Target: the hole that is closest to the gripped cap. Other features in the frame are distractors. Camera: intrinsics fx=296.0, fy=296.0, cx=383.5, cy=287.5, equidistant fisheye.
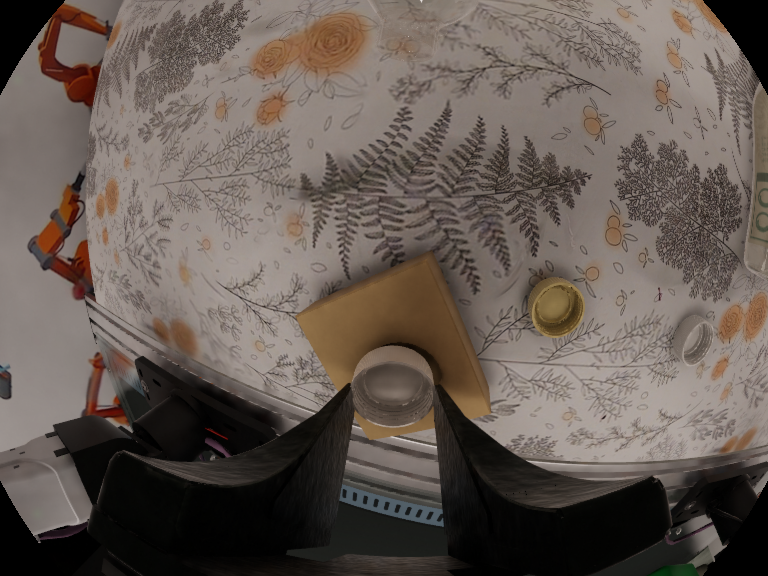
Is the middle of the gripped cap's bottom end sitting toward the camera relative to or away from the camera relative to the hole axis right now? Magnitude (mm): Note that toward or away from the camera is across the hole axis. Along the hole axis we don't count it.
Toward, 0.6 mm
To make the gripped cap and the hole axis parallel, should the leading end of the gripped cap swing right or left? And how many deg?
Right, 11 deg
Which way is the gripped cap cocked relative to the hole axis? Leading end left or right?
Left
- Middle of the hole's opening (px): (402, 377)
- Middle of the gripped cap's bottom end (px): (393, 377)
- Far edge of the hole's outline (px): (392, 404)
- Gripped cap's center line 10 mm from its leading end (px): (392, 389)
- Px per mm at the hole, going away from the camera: 1.5
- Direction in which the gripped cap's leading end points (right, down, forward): [0.06, -0.30, 0.95]
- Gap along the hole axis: 4.4 mm
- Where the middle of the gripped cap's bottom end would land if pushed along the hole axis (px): (395, 373)
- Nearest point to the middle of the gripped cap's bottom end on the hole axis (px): (401, 381)
